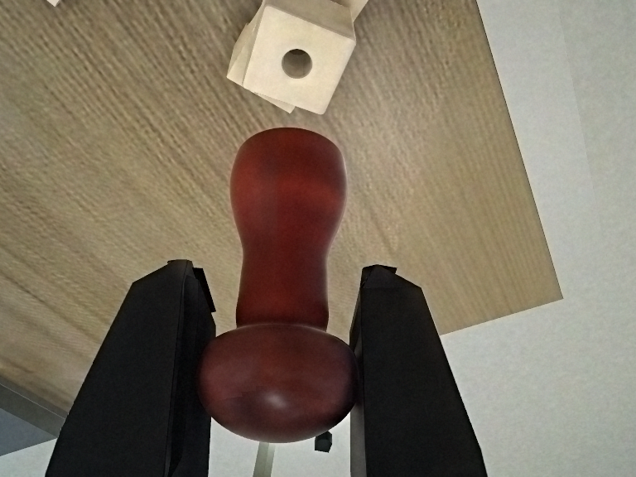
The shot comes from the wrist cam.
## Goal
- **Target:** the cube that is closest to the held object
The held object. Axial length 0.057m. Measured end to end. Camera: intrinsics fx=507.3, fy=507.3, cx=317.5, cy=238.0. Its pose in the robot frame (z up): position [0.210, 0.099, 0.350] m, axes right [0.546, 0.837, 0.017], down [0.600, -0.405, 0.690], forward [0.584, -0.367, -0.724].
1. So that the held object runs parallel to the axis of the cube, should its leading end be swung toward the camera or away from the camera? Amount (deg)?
Away, 16°
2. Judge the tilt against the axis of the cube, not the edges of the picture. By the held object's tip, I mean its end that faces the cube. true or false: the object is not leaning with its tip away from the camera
true
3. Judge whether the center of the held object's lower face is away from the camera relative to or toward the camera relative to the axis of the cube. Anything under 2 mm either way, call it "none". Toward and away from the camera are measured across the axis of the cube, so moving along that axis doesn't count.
Toward
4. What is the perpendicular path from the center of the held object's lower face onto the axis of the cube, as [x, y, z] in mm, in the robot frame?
[6.7, -4.1, 0.0]
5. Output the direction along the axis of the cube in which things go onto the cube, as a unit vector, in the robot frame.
[0.00, 0.00, -1.00]
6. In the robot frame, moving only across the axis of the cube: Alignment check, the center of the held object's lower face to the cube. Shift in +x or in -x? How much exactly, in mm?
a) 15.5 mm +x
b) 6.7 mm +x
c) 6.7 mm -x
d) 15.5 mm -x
b
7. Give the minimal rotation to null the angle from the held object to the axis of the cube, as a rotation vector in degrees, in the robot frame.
[-10, -12, 0]
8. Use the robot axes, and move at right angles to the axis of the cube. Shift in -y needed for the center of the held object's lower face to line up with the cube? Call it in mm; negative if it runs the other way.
4.1
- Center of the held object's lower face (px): (290,163)
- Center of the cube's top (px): (296,65)
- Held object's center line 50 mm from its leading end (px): (278,395)
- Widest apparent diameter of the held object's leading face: 110 px
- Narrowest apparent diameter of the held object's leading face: 70 px
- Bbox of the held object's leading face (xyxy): [235, 124, 345, 195]
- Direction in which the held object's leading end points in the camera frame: [0.01, -0.86, 0.51]
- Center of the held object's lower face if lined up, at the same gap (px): (292,191)
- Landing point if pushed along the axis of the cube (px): (295,41)
